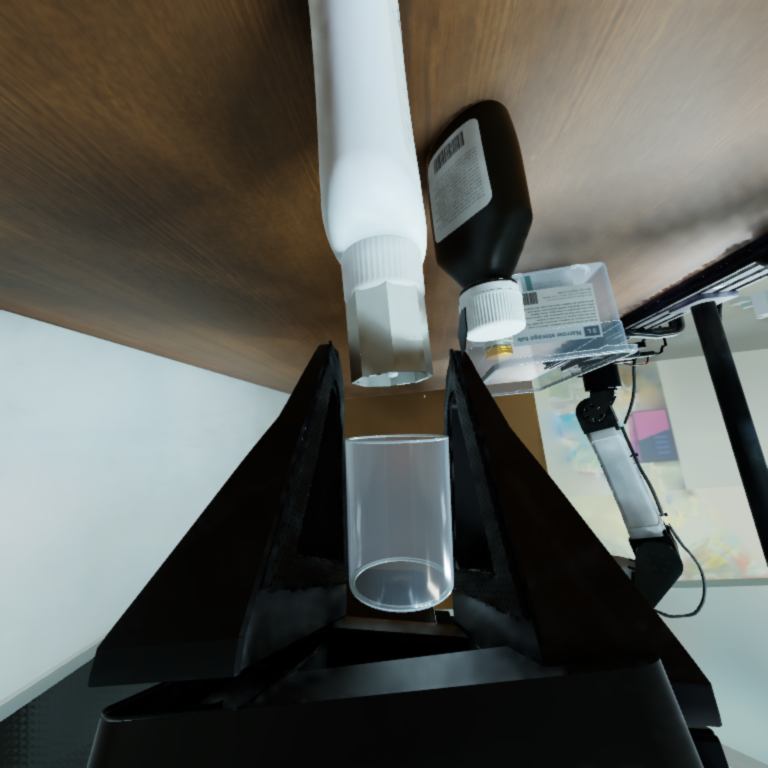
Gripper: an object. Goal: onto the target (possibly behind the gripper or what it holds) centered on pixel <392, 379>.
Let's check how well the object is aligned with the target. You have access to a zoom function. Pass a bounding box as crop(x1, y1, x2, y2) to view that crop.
crop(230, 340, 580, 690)
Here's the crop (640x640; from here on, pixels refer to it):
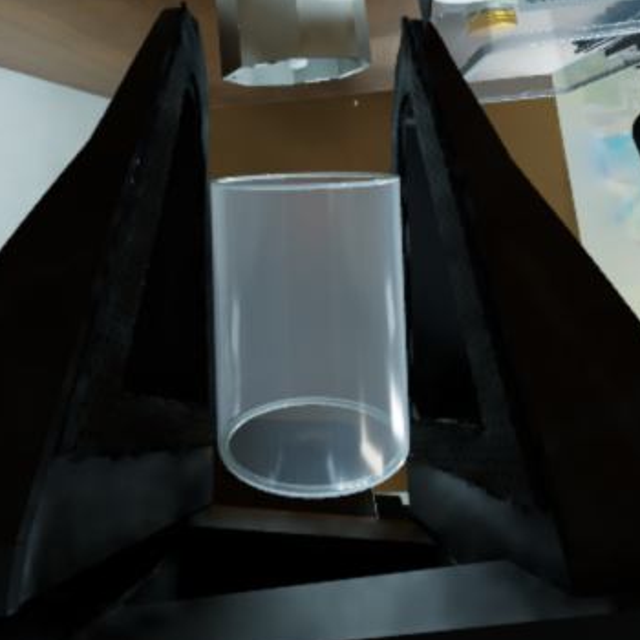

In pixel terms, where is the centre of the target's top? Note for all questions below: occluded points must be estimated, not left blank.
[297, 72]

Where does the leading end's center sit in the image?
[304, 177]

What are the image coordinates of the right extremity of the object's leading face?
[398, 174]

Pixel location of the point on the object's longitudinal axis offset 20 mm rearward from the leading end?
[308, 302]

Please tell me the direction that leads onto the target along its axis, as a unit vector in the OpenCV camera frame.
[-0.09, -0.98, 0.16]

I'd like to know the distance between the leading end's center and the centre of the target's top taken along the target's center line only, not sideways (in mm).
17.7

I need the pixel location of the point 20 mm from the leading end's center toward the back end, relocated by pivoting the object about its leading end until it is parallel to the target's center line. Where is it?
[316, 303]

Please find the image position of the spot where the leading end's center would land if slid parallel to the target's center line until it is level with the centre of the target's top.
[294, 72]

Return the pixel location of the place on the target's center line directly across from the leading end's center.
[307, 177]

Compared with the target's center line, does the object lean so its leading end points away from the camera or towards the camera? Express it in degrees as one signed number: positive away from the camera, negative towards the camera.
-2.9

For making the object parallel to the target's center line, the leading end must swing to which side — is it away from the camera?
yes

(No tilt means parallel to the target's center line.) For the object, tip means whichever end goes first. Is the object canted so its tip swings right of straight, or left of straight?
Right

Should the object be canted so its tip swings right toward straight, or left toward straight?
Left

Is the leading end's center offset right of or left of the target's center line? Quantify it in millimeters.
0.6 mm left
